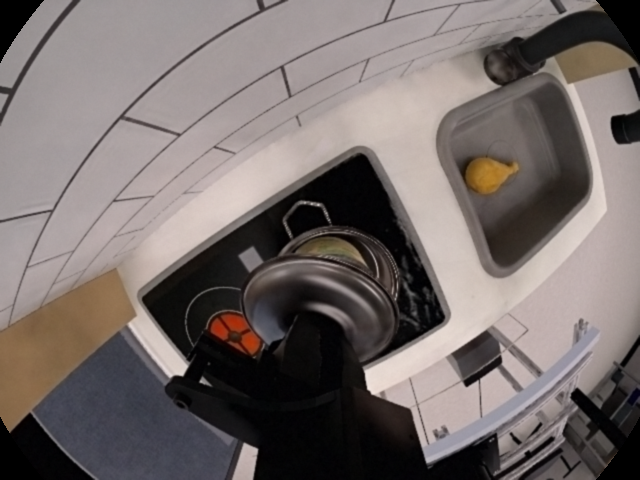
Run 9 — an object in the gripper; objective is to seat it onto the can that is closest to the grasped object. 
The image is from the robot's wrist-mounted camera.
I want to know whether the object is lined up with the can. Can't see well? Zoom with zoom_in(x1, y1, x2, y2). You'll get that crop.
zoom_in(160, 160, 440, 440)
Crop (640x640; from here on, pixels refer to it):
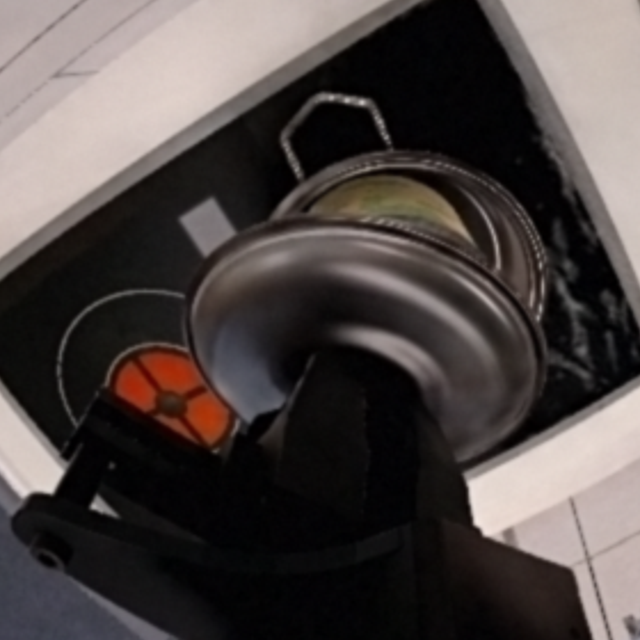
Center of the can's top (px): [388, 330]
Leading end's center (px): [358, 367]
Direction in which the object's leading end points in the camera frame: [0.16, -0.49, 0.86]
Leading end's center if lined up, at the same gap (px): [391, 367]
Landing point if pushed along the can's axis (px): [358, 330]
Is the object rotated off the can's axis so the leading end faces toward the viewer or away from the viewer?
Toward
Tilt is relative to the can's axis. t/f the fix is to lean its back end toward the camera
true
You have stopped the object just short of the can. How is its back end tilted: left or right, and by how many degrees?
Left, 10°
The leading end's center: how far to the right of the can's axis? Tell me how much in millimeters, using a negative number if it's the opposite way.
-8.2
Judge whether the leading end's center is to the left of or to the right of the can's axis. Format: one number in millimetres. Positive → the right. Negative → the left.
-8.2
